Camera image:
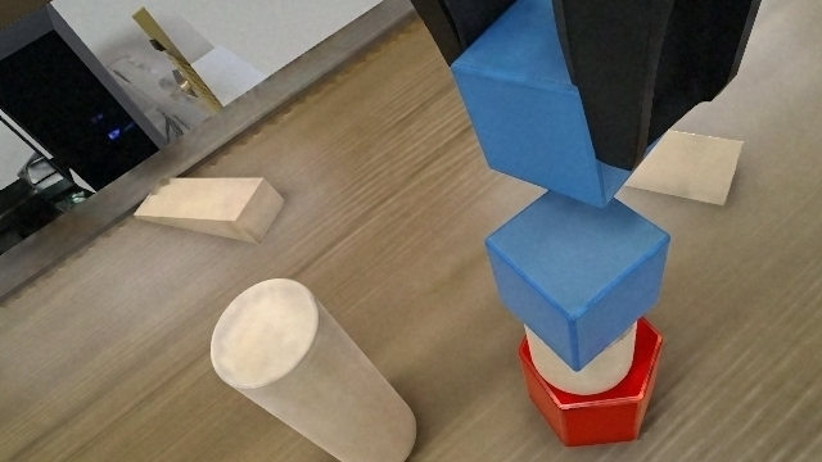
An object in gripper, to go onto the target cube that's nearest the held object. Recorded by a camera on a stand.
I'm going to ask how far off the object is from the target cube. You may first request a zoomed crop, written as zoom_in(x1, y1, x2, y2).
zoom_in(390, 0, 750, 360)
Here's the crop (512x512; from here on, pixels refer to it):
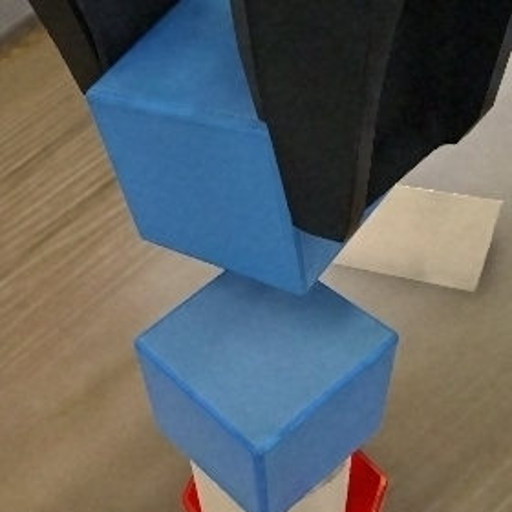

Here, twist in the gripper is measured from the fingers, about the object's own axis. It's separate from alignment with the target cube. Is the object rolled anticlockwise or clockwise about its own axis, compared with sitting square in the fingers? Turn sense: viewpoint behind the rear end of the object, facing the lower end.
Anticlockwise

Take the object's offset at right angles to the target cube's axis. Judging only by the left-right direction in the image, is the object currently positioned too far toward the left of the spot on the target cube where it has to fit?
No

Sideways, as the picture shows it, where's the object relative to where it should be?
Too far right

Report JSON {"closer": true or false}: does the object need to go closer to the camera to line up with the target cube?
{"closer": true}

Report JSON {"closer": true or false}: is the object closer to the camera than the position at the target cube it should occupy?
{"closer": false}

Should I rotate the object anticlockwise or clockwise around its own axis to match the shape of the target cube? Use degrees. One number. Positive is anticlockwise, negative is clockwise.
-11.9

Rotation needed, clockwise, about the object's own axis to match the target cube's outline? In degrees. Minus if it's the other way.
11.9

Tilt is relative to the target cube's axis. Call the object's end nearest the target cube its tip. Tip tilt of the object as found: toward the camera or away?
As found, the tip is tilted 2.5° toward the camera.

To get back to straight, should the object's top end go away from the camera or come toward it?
Toward

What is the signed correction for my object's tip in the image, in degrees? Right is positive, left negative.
-7.1°

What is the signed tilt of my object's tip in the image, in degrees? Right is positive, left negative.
7.1°

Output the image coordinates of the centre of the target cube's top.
(259, 337)

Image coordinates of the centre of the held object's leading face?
(273, 200)

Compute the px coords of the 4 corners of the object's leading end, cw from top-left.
(247, 119), (422, 155), (306, 302), (137, 240)

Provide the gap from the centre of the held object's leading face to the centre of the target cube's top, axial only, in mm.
12.3 mm

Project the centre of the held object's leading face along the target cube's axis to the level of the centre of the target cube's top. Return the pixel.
(274, 253)

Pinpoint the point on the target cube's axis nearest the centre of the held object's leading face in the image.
(257, 286)

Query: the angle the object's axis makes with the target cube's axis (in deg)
7.5 degrees
